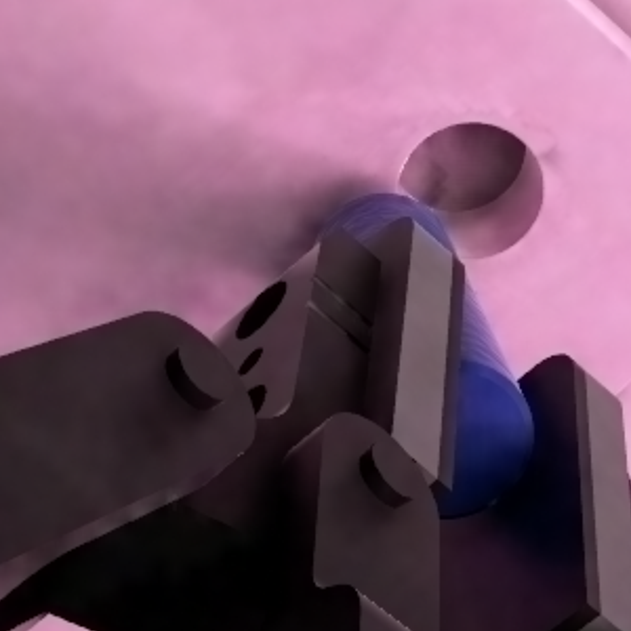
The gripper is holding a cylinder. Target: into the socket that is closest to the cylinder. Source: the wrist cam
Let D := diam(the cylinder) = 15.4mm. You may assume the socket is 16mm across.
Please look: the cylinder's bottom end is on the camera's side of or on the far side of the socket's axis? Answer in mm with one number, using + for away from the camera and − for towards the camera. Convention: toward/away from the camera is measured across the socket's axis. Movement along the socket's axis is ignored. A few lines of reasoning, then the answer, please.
Leading end at [381, 257], socket at [470, 192]
Gap along the axis ≈ 4.1 mm
Pushed straight in, it lands at [378, 243]
Its miss has a component of 29.5 px away from the camera
Scale that way ≈ 8.33 px/mm
Offset = 29.5 / 8.33 = 3.5 mm
=> 3.5

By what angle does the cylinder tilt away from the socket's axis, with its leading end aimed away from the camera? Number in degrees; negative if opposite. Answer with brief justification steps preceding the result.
If it were straight, the cylinder would be seen about 23° from end-on
It's seen about 21° from end-on
Its rear end leans 23 - 21 = 2° towards the camera, so its leading end points away from the camera
=> 2

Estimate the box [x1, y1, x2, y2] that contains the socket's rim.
[398, 123, 542, 258]

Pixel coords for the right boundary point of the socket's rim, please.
[541, 176]

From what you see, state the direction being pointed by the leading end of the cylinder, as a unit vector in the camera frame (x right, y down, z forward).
[-0.14, -0.26, 0.96]

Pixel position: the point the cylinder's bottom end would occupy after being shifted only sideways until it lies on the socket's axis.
[474, 206]
